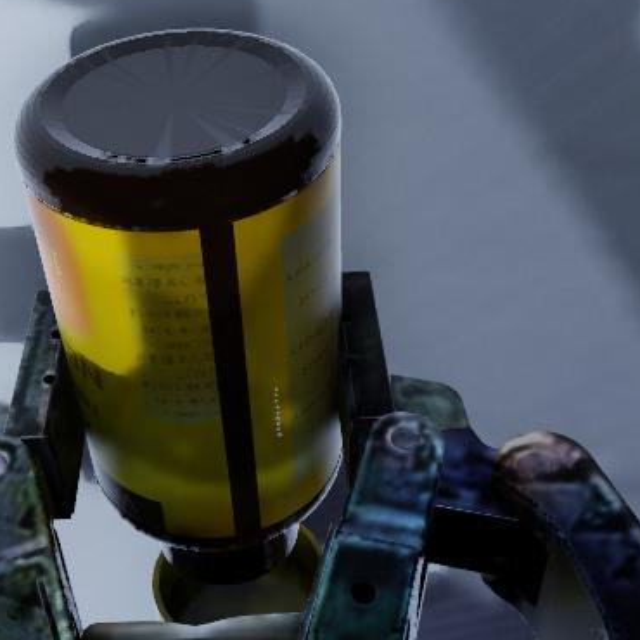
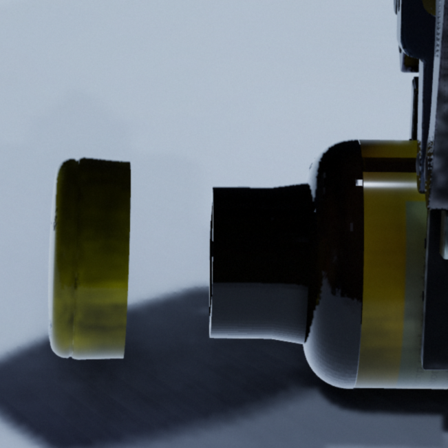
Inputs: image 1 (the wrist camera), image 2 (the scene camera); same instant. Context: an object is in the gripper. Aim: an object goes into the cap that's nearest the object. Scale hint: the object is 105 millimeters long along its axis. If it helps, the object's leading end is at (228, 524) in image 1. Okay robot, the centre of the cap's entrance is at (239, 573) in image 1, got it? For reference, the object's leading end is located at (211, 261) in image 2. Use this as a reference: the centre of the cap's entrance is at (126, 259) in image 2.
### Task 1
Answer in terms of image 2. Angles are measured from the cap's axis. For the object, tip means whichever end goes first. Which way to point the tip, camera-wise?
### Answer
Toward the camera.
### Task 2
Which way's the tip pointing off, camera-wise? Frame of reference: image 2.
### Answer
Away from the camera.
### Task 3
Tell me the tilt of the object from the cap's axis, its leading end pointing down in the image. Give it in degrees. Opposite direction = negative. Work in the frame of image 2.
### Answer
1.1
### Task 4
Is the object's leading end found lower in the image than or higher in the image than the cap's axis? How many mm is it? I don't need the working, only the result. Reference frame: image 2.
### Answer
higher, 0.1 mm
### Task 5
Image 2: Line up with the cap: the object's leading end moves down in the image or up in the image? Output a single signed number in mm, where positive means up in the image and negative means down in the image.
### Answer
-0.1
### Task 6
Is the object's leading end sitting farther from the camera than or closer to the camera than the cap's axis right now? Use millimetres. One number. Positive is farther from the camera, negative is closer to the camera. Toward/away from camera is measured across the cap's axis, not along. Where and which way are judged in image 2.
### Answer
0.9
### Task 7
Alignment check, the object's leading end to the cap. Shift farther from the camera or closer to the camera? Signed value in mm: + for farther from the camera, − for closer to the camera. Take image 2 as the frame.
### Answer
-0.9
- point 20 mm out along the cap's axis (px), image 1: (230, 516)
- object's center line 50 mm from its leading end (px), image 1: (206, 357)
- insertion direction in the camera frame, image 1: [0.09, 0.78, 0.61]
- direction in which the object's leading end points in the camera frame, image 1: [0.07, 0.77, 0.64]
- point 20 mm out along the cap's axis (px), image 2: (225, 262)
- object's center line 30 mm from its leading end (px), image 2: (360, 263)
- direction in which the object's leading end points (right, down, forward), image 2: [-1.00, -0.02, 0.04]
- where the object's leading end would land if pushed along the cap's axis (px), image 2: (126, 259)
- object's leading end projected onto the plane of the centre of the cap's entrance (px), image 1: (235, 572)
